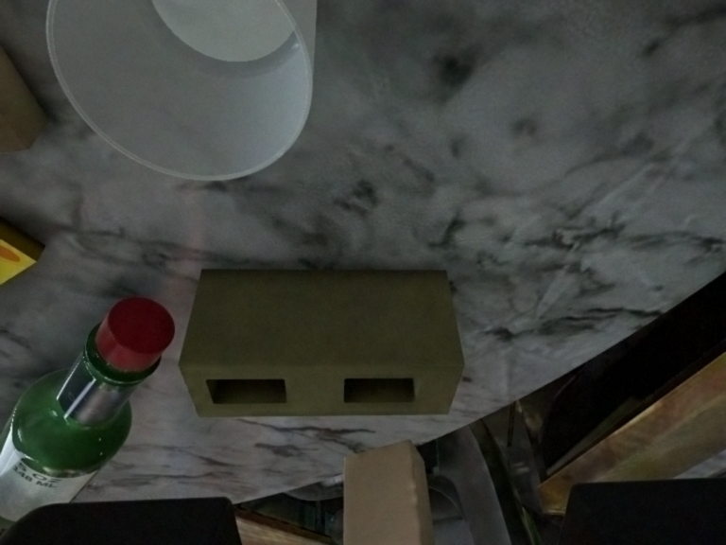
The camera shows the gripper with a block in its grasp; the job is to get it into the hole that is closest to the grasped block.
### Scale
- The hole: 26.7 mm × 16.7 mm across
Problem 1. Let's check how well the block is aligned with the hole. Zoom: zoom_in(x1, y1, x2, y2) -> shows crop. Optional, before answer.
zoom_in(240, 285, 500, 545)
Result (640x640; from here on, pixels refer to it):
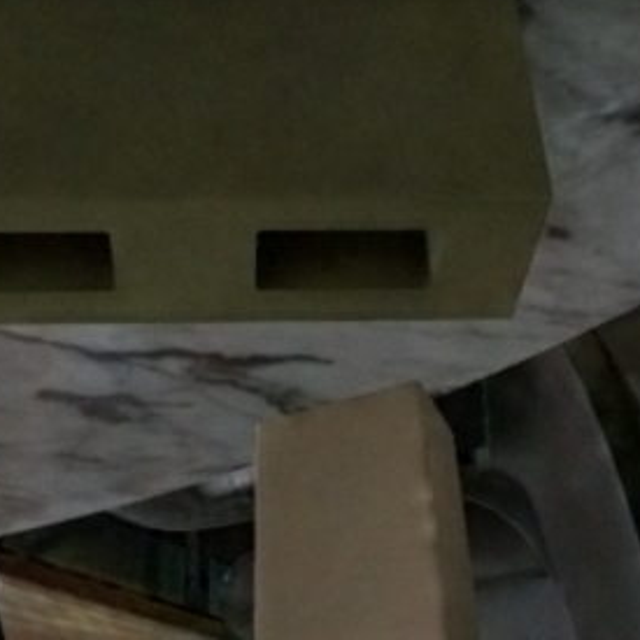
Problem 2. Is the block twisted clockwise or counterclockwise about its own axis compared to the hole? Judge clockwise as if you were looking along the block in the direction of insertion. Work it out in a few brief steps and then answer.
Across its leading end, its midline runs from [275, 448] to [437, 405]
Matched to the hole, that would run from [267, 426] to [441, 426]
So it's rolled about 25° counterclockwise
Final answer: counterclockwise
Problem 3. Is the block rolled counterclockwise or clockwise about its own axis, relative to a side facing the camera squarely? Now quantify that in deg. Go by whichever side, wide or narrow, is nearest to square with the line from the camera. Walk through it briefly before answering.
Across its leading end, its midline runs from [275, 448] to [437, 405]
Square to the camera, that would run from [267, 431] to [442, 421]
So it's rolled about 20° counterclockwise
Final answer: 20 degrees counterclockwise
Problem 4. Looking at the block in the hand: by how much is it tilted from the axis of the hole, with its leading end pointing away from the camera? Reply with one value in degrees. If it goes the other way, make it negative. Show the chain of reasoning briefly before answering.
If it were straight, the block would be seen about 67° from end-on
It's seen about 57° from end-on
Its rear end leans 67 - 57 = 10° closer to the camera, so its leading end points farther from the camera
Final answer: 10
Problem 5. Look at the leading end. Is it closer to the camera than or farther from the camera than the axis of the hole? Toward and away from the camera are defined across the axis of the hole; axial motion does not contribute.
farther
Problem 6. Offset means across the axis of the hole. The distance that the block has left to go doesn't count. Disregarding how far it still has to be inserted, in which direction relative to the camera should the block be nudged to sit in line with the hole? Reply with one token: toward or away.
toward
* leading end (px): [354, 426]
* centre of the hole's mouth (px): [348, 260]
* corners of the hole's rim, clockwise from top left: [256, 230], [446, 229], [432, 288], [255, 290]
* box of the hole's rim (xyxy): [255, 229, 446, 290]
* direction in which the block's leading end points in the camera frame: [-0.02, -0.61, 0.80]
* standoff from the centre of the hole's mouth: 18.3 mm
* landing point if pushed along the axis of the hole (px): [347, 310]
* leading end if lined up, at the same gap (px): [355, 381]
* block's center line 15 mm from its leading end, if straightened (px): [361, 535]
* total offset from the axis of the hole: 14.8 mm
